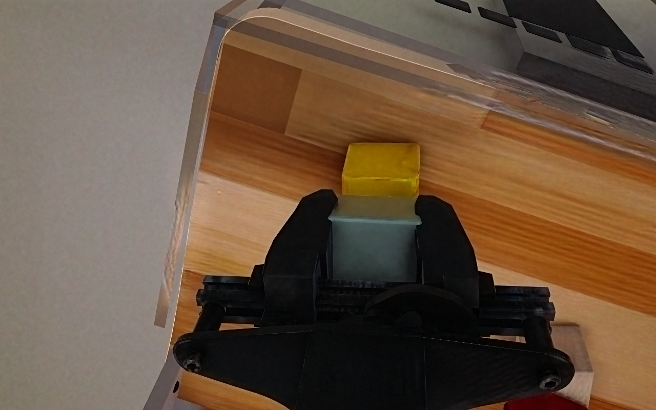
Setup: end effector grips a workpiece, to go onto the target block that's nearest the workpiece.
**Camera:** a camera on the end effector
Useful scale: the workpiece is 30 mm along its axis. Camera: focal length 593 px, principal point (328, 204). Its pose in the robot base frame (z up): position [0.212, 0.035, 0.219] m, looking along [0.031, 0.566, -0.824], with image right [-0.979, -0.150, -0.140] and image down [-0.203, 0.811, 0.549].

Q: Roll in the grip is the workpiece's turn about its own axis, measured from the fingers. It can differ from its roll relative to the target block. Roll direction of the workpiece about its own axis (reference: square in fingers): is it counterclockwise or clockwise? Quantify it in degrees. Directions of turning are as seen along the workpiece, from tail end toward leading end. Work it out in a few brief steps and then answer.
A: Across its leading end, its midline runs from (337, 232) to (418, 236)
Square in the fingers, that would run from (337, 232) to (418, 235)
So it's rolled about 1° clockwise
=> clockwise, 1°

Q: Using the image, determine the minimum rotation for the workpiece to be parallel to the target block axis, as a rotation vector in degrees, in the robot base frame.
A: [-18, -3, 0]

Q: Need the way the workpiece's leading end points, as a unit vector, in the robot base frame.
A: [-0.06, 0.31, -0.95]

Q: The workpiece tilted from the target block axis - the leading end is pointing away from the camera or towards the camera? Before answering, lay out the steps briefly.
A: If it were straight, the workpiece would be seen about 36° from end-on
It's seen about 18° from end-on
Its tail end leans 36 - 18 = 18° towards the camera, so its leading end points away from the camera
=> away

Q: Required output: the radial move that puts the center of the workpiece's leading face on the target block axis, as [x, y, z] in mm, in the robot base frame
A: [0.3, -0.1, 0.0]

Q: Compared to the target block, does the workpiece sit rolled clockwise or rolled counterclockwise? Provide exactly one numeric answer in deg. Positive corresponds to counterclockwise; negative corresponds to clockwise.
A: -1

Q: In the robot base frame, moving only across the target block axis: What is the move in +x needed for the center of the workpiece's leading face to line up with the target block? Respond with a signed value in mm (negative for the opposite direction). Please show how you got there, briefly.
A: Move right ≈ -0.2 mm, along [-0.99, -0.10, 0.00]
Move away from the camera ≈ -0.1 mm, along [-0.10, 0.99, 0.00]
x: -0.2 × -0.99 + -0.1 × -0.1 = 0.2 mm
=> +0.2
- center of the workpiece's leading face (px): (377, 234)
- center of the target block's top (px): (380, 211)
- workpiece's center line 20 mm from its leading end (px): (374, 252)
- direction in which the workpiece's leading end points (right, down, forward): [0.14, -0.26, 0.96]

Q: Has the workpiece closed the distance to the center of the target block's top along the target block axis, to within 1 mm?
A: no
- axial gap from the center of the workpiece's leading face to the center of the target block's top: 14.8 mm
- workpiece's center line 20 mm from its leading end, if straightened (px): (373, 269)
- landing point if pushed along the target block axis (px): (380, 211)
